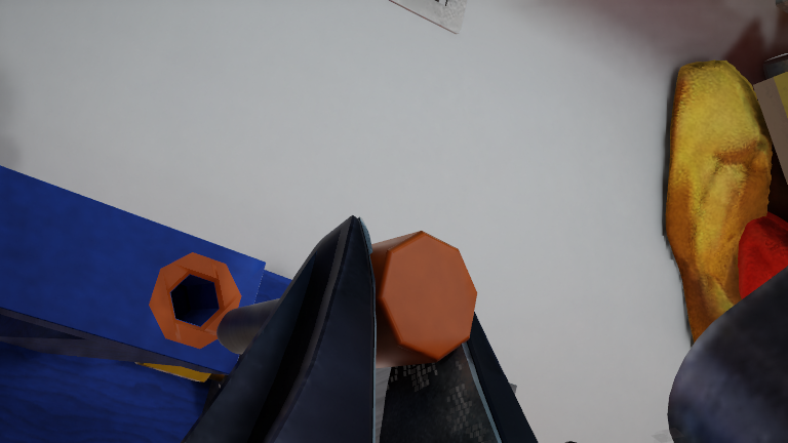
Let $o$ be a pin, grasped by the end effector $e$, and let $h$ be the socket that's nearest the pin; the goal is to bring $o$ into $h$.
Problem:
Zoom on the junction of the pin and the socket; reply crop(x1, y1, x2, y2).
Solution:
crop(80, 250, 270, 440)
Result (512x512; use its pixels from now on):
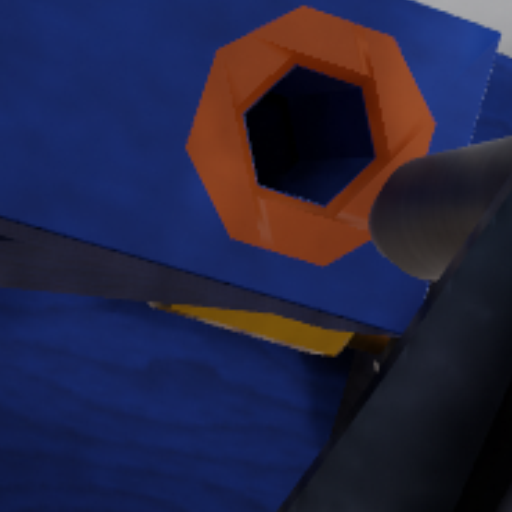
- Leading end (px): [403, 223]
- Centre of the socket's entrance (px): [313, 135]
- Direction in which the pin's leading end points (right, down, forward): [-0.61, 0.18, 0.77]
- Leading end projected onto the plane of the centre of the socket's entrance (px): [292, 222]
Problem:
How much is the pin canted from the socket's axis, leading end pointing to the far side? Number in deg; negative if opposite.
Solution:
-6
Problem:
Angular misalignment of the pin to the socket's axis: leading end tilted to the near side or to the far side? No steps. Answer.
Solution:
Near side
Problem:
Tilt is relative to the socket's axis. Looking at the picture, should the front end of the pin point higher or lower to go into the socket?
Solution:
higher
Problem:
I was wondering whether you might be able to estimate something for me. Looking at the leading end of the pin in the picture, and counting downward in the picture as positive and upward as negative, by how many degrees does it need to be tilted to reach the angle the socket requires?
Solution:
-5°
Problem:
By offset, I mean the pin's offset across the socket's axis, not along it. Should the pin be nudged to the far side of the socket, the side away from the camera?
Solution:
Yes
